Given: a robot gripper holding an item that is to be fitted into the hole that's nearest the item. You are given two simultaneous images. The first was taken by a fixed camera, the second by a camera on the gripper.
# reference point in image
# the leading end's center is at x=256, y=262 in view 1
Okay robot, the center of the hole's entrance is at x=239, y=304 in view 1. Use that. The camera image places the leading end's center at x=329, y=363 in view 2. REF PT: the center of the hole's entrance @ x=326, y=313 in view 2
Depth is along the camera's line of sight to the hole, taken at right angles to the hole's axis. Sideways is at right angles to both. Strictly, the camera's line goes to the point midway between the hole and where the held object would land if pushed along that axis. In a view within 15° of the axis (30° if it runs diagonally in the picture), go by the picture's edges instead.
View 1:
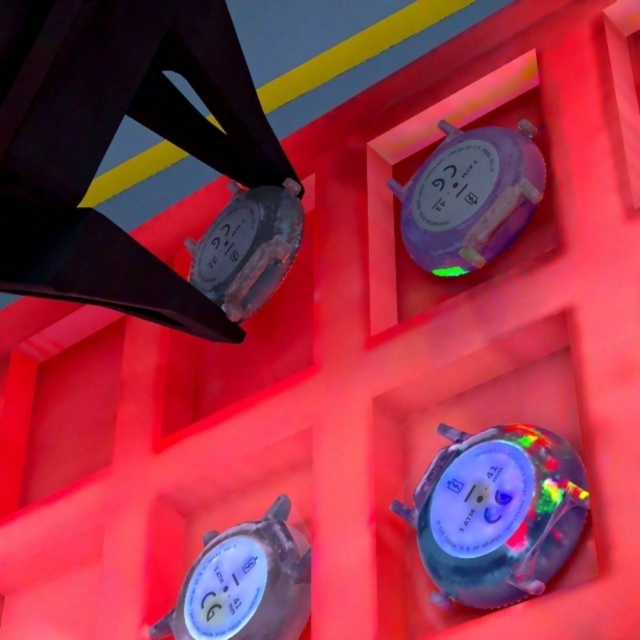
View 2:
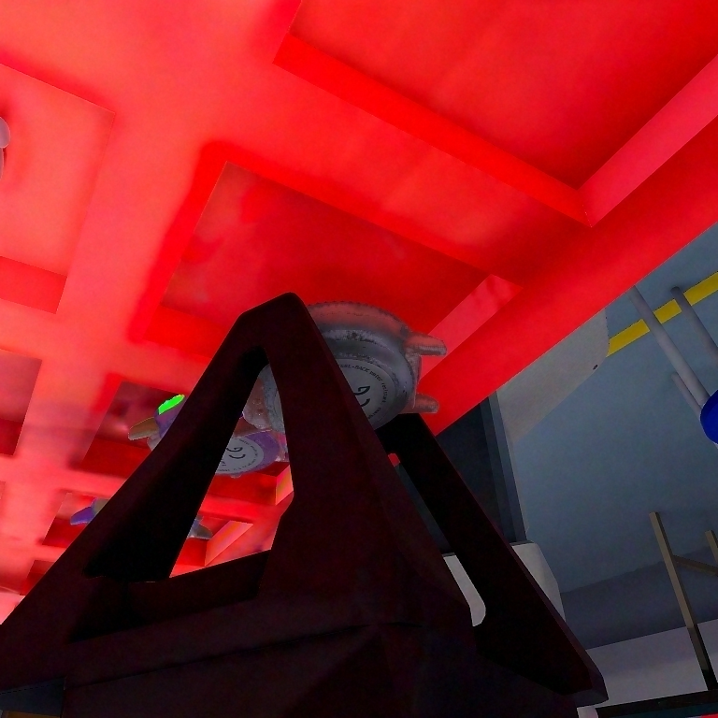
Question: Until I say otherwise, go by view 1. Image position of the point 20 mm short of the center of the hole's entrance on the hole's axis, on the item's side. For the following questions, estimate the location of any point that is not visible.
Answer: x=189, y=269
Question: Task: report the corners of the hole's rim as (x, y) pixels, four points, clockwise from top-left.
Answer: x=175, y=253, x=316, y=171, x=314, y=365, x=159, y=442
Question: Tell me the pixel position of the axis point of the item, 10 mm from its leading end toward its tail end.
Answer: x=229, y=245
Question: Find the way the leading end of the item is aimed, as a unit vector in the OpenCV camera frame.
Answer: [0.74, 0.46, 0.49]
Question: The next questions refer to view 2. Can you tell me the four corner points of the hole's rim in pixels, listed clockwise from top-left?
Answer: x=223, y=157, x=525, y=286, x=388, y=407, x=141, y=338
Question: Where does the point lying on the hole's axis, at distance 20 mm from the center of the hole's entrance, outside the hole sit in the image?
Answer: x=327, y=387
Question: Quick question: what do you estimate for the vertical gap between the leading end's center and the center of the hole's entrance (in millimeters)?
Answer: 5 mm
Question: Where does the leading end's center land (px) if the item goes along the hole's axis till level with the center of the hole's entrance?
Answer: x=329, y=347
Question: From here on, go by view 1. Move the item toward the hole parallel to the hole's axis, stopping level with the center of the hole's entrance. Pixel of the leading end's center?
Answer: x=268, y=271
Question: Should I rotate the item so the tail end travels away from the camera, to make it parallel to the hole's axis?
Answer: No
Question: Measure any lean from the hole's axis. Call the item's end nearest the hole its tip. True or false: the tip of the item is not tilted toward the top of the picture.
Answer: False
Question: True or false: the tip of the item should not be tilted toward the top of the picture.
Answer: True
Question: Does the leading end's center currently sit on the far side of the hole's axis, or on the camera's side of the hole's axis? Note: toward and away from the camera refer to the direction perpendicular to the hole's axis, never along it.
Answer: Camera's side
